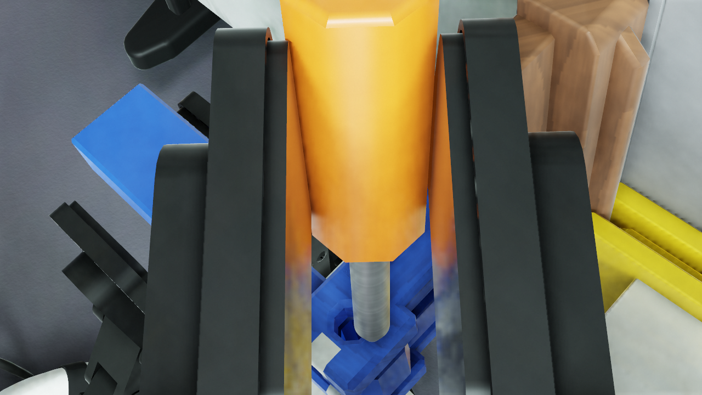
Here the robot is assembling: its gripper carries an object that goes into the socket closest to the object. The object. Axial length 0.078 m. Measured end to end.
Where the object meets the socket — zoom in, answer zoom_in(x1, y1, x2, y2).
zoom_in(290, 185, 500, 395)
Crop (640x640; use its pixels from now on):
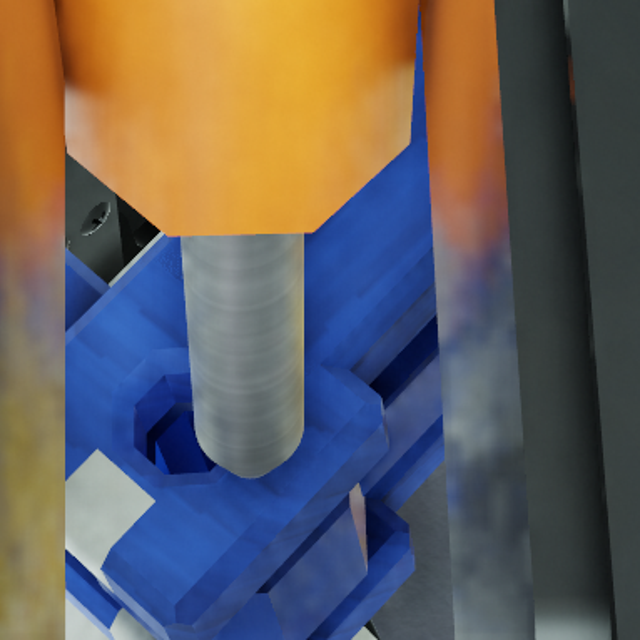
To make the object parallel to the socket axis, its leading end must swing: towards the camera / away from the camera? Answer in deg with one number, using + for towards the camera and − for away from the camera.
-3
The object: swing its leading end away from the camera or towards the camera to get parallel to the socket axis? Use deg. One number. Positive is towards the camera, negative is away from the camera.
-3
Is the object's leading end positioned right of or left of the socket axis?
right
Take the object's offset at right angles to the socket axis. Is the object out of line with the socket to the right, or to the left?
right
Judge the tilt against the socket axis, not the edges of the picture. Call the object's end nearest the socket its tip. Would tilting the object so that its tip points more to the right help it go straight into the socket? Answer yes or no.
yes
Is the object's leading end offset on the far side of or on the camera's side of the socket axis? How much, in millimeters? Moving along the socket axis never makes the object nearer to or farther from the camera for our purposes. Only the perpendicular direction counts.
7.2 mm to the camera's side
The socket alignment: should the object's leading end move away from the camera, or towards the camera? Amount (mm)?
7.2 mm away
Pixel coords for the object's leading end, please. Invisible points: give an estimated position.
(250, 456)
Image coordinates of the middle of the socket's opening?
(183, 415)
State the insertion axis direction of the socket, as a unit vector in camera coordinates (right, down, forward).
[0.14, 0.50, 0.85]
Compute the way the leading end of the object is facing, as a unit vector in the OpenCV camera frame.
[0.04, 0.58, 0.81]
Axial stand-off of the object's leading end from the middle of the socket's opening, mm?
8.2 mm
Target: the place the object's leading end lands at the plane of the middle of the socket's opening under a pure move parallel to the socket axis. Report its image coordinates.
(267, 506)
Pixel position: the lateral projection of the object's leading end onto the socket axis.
(163, 362)
